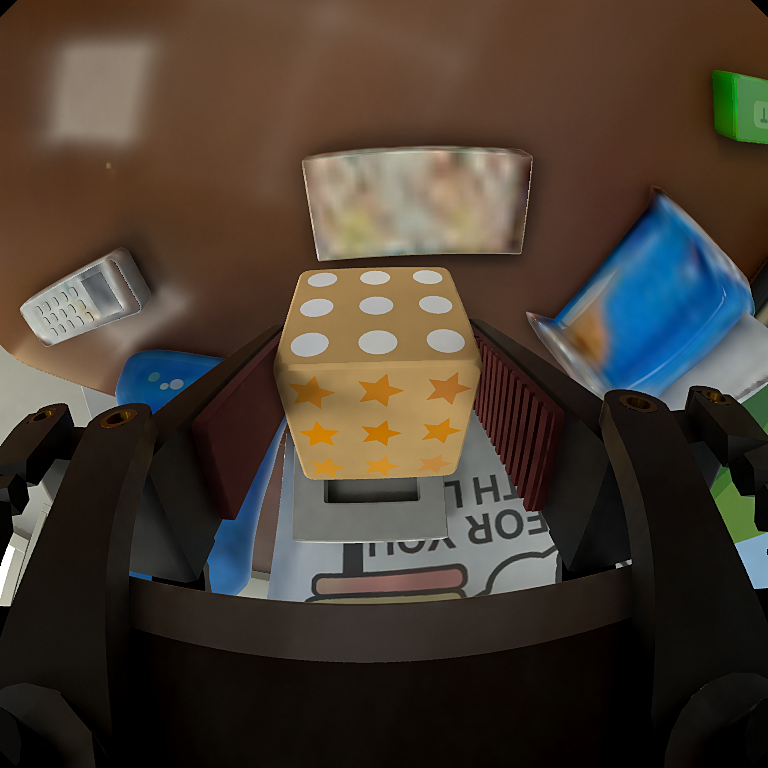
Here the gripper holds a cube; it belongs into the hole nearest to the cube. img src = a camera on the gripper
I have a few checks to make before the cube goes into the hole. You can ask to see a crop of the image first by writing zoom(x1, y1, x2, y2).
zoom(250, 230, 600, 580)
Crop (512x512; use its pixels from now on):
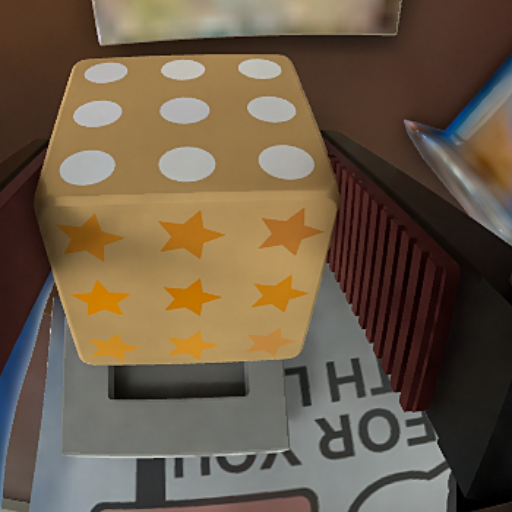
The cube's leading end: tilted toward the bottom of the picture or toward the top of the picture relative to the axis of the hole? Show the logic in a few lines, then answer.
Leading end at (188, 280)
50 mm back along its center line: (185, 134)
If it were straight, that would be at (184, 192)
The difference has a component of 65.1 px toward the top of the picture
At about 3.99 px/mm, that's 65.1 / 3.99 = 16.3 mm
Its rear end leans asin(16.3 / 50) = 19° that way, so its leading end points toward the bottom of the picture
Answer: down
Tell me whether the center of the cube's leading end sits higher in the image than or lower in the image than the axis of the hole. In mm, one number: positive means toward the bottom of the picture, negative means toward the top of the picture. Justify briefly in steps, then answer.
Leading end at (188, 280), hole at (176, 330)
Gap along the axis ≈ 72.4 mm
Pushed straight in, it lands at (190, 342)
Its miss has a component of 11.5 px toward the bottom of the picture
Scale that way ≈ 2.33 px/mm
Offset = 11.5 / 2.33 = 4.9 mm
Answer: +4.9
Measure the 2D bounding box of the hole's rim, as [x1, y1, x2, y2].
[107, 264, 249, 399]
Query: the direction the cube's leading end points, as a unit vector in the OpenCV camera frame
[0.00, 0.71, 0.70]
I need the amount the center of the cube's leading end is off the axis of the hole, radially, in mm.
7.6 mm
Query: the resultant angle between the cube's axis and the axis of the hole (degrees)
19°
